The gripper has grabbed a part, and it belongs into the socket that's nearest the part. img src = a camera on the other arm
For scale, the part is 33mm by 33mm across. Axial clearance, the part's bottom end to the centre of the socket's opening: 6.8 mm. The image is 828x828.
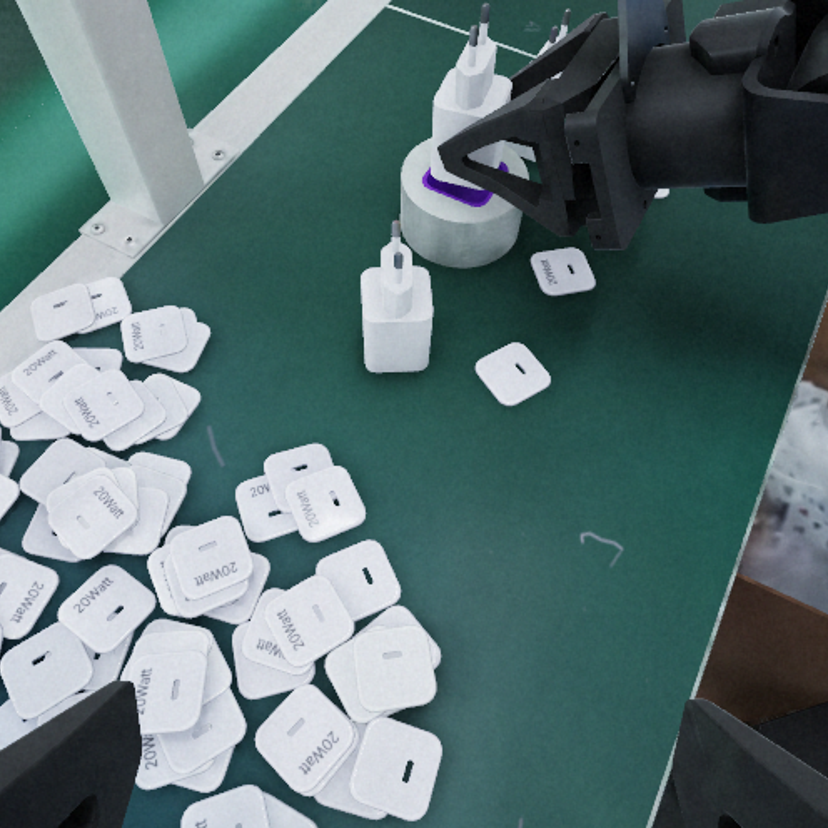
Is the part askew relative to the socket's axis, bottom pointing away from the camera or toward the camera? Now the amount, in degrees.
1 degree toward
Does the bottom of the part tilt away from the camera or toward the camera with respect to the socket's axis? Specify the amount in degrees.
1 degree toward
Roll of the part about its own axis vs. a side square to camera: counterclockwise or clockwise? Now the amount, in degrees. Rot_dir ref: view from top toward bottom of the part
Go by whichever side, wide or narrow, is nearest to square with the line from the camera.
13 degrees clockwise
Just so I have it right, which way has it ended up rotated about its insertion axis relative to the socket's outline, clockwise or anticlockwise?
Anticlockwise
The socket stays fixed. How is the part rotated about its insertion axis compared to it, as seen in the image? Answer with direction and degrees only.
counterclockwise 9 degrees
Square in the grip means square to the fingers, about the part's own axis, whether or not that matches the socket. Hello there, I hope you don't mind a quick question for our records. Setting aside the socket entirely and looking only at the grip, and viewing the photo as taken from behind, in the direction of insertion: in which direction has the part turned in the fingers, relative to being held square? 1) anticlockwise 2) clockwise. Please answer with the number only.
1
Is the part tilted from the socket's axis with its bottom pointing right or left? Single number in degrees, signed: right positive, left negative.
1
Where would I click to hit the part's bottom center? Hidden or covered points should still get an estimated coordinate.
(466, 165)
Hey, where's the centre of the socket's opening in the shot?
(465, 175)
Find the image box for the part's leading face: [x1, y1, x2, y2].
[427, 139, 504, 192]
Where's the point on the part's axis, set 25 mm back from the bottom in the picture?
(470, 124)
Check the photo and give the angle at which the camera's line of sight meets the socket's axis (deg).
49
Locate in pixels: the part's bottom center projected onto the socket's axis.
(466, 164)
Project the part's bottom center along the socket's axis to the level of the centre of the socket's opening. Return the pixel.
(465, 175)
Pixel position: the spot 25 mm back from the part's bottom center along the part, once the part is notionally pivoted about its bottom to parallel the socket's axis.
(471, 125)
